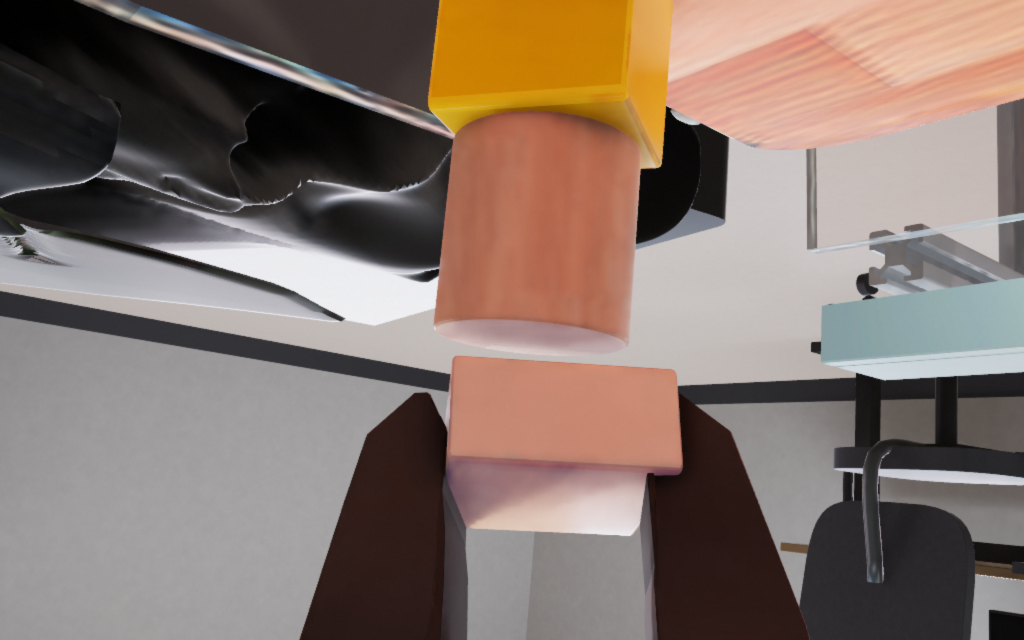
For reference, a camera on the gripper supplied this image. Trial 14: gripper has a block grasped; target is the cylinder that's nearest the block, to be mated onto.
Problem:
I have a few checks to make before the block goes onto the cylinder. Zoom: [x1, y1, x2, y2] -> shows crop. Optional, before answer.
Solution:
[270, 60, 780, 570]
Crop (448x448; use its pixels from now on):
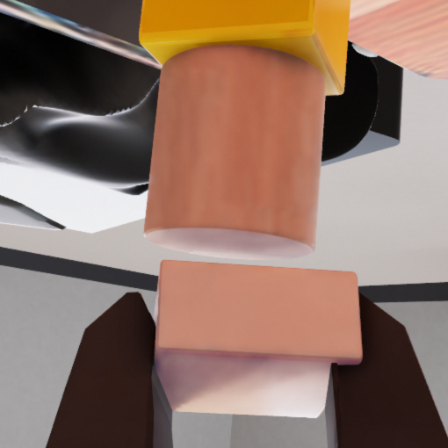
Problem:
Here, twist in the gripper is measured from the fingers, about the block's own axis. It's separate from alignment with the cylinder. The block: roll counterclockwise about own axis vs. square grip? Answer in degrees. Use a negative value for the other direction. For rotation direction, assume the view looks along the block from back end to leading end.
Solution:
-11
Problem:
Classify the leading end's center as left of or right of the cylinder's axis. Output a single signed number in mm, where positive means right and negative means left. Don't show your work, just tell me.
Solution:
4
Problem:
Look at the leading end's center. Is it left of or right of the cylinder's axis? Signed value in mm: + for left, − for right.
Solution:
-4
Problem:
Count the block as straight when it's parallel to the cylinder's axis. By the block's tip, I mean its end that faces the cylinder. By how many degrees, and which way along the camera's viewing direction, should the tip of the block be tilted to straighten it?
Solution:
19° toward the camera
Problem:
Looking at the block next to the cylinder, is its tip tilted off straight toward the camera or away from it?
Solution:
Its tip is tilted off away from the camera.
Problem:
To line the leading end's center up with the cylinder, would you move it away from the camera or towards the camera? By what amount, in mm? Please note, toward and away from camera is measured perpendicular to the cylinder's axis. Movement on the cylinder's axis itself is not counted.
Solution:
1 mm away
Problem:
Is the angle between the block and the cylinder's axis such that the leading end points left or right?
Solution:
left
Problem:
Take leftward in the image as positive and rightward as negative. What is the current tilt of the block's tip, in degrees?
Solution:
4°
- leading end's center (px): (245, 303)
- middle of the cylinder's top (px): (228, 245)
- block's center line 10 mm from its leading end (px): (246, 360)
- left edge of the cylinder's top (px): (142, 238)
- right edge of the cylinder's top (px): (315, 253)
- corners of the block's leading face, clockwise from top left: (160, 255), (357, 268), (315, 341), (151, 332)
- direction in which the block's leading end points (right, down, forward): [0.02, -0.87, 0.50]
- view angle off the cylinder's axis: 80 degrees
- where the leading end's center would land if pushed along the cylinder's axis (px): (250, 247)
